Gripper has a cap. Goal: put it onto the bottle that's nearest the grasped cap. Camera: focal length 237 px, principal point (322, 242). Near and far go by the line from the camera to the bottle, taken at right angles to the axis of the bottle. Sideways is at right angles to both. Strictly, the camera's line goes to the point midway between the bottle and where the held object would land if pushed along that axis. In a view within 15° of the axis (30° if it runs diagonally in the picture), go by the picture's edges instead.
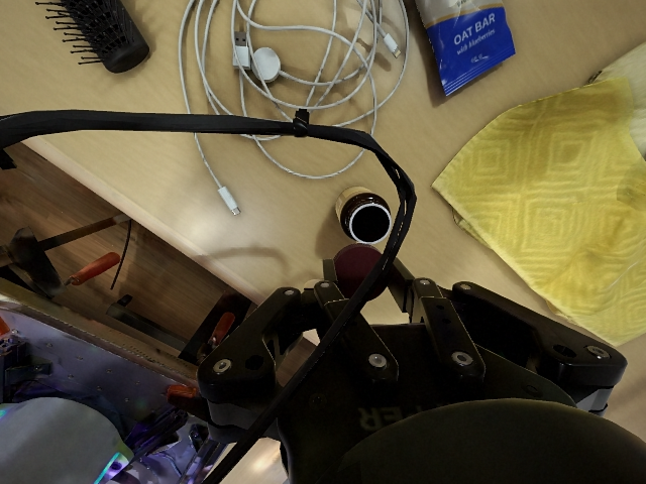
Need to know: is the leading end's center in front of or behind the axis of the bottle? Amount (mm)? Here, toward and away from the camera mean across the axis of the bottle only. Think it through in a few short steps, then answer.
Leading end at (358, 270), bottle at (370, 224)
Gap along the axis ≈ 34.4 mm
Pushed straight on, it lands at (352, 253)
Its miss has a component of 16.6 px away from the viewer
Scale that way ≈ 1.1 px/mm
Offset = 16.6 / 1.1 = 15.1 mm
Final answer: behind, 15.1 mm
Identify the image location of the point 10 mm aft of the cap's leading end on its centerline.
(361, 275)
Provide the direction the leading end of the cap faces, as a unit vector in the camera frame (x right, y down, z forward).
[-0.03, -0.21, 0.98]
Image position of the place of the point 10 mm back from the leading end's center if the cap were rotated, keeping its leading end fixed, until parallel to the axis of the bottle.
(360, 277)
